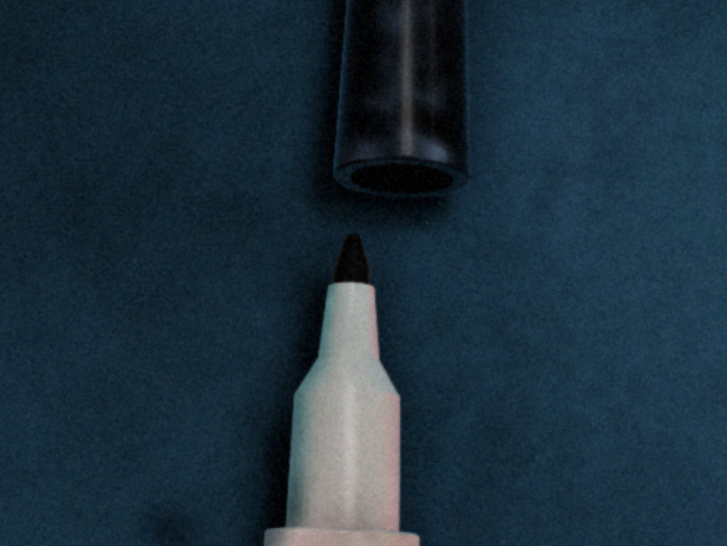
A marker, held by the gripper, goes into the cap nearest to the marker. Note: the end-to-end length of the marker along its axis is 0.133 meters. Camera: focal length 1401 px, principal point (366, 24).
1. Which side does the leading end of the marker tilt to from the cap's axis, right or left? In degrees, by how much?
0°

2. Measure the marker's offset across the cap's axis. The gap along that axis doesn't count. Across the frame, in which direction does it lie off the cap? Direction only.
left

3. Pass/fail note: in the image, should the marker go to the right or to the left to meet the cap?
To the right

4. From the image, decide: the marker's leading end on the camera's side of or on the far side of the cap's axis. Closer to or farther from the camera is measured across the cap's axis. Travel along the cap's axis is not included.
Camera's side

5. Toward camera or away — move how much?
4.0 mm away from the camera.

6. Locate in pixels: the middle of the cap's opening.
(401, 179)

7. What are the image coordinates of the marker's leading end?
(353, 235)

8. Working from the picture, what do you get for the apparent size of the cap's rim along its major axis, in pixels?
104

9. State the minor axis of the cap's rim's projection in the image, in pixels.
30

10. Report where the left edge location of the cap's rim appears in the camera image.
(349, 177)

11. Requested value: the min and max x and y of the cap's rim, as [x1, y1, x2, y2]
[350, 163, 453, 193]

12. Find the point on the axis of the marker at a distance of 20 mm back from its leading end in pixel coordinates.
(346, 415)

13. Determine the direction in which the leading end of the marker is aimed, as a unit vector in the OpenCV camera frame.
[0.03, -0.92, 0.39]

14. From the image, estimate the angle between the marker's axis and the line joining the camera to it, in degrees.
75

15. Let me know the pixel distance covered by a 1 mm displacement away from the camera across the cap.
2.4

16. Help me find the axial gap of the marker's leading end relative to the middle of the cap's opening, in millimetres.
8.1

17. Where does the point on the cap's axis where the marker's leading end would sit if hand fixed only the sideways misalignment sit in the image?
(399, 245)

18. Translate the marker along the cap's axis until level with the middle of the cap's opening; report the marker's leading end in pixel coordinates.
(356, 167)
